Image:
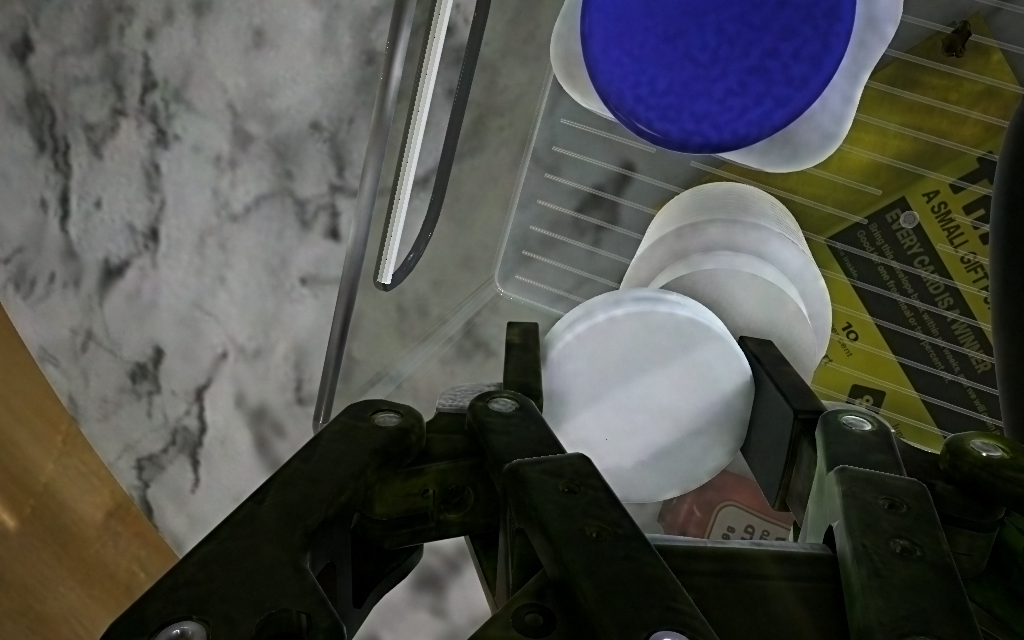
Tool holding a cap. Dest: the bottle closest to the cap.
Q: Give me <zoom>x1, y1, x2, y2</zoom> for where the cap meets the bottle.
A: <zoom>360, 130, 870, 640</zoom>
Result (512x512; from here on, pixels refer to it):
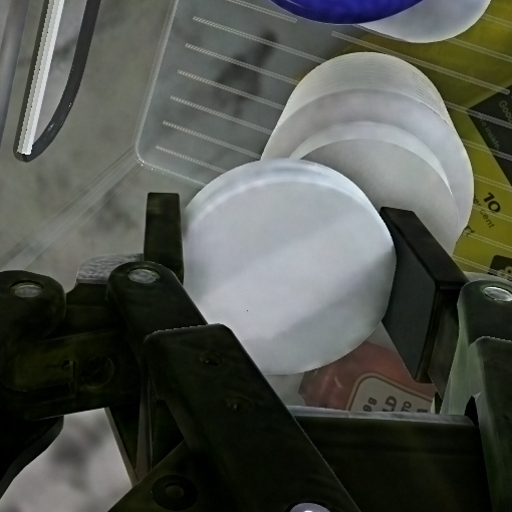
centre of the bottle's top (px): (359, 227)
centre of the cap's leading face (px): (275, 257)
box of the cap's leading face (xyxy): [169, 157, 383, 346]
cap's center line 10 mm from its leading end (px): (283, 279)
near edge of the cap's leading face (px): (290, 157)
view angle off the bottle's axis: 21 degrees
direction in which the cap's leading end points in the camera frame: [0.00, -0.39, 0.92]
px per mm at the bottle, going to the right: 4.7
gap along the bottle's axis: 8.4 mm
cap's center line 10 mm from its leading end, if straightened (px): (270, 276)
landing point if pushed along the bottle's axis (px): (279, 242)
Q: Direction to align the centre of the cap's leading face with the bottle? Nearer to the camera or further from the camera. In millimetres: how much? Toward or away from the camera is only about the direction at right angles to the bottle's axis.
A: nearer, 6.7 mm
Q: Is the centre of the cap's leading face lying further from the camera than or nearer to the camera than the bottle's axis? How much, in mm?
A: further, 6.7 mm
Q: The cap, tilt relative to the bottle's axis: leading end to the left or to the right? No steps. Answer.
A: left
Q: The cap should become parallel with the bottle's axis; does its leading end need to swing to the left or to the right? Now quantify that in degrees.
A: right, 15 degrees
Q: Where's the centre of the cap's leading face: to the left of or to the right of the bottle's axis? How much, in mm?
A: left, 16.8 mm
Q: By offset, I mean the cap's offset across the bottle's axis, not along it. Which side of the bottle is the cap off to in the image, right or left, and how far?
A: Left, 16.8 mm
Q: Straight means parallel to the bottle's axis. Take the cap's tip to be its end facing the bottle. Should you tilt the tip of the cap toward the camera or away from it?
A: away
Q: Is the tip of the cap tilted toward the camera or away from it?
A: toward
